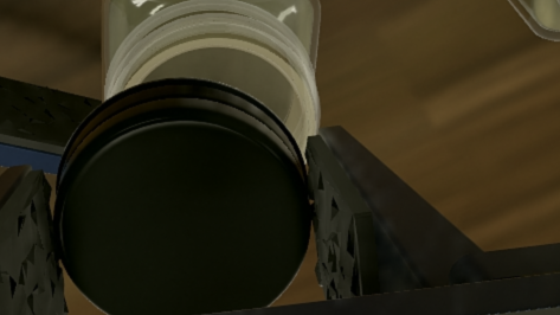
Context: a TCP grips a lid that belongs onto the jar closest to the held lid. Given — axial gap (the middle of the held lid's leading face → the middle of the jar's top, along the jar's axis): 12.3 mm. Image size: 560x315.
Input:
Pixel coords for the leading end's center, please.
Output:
(182, 195)

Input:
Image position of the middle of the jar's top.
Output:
(214, 132)

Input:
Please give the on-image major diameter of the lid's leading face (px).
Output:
251 px

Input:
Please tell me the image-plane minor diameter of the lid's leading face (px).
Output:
224 px

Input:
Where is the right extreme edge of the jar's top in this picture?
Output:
(318, 123)

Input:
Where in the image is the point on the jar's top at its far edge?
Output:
(220, 219)

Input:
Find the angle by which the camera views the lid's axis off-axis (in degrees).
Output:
27 deg

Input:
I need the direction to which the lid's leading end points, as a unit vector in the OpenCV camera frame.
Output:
[-0.01, -0.47, 0.88]

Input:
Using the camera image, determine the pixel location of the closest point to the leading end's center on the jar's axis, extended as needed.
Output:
(218, 168)

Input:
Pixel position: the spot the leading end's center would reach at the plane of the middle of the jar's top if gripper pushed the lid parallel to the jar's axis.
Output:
(180, 157)

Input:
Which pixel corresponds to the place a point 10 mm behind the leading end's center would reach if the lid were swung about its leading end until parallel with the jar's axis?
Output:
(184, 228)

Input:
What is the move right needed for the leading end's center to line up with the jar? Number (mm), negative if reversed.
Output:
6

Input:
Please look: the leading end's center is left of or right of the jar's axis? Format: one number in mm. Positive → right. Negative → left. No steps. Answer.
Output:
-6

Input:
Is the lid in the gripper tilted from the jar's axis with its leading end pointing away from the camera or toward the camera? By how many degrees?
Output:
away, 5 deg

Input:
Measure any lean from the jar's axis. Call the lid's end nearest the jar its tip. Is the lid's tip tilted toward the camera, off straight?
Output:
No.

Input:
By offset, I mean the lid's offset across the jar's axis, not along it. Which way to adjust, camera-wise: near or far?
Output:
Near.

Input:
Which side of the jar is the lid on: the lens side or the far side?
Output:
the far side

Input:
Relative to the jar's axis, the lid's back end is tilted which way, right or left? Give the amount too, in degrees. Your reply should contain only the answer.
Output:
left, 1 deg

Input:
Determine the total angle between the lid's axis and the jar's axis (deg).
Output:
5 deg
